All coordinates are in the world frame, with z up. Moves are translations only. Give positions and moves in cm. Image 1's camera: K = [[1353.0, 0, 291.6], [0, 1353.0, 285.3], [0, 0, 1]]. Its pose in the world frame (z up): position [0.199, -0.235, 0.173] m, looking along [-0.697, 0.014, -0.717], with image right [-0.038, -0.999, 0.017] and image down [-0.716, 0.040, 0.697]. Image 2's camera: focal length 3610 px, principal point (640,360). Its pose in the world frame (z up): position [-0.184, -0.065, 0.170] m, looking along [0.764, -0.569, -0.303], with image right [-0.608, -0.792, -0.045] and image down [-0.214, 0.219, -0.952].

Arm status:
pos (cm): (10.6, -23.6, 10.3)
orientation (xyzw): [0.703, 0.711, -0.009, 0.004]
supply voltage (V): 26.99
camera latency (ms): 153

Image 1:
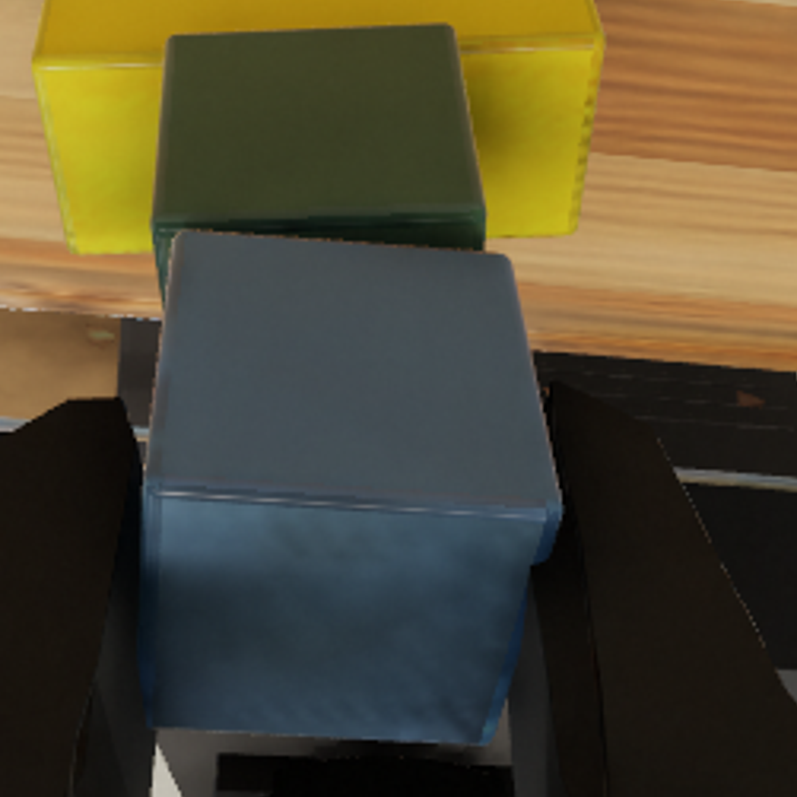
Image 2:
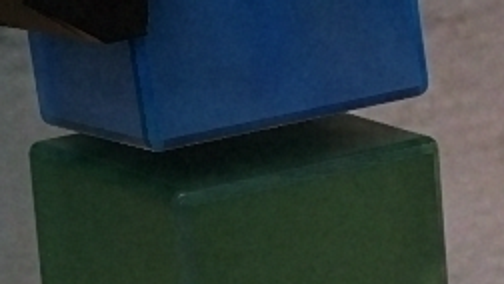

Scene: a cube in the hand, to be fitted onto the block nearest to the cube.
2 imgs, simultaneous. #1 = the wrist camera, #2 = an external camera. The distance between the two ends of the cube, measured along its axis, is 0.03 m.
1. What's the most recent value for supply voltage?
26.99 V
